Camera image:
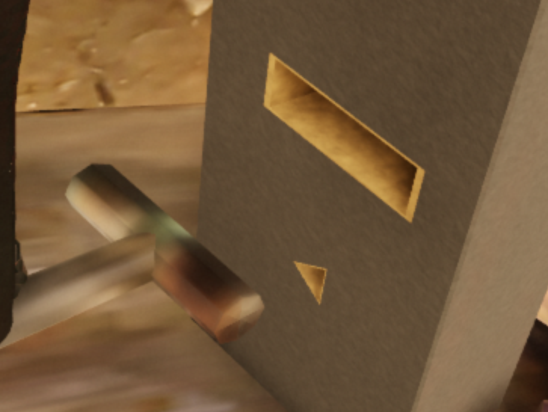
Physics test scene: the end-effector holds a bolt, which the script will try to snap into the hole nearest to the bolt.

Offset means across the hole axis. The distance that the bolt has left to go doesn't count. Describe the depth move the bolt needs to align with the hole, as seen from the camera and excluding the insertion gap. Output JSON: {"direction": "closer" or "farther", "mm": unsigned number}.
{"direction": "farther", "mm": 7}

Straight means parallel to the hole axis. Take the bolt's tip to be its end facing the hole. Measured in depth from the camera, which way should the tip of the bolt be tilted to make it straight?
Toward the camera

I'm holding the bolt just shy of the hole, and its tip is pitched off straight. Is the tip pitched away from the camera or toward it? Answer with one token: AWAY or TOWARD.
AWAY

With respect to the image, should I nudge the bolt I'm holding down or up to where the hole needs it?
up

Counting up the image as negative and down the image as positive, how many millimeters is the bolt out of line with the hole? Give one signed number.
+5 mm

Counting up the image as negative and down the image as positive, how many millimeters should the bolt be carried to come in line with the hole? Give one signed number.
-5 mm
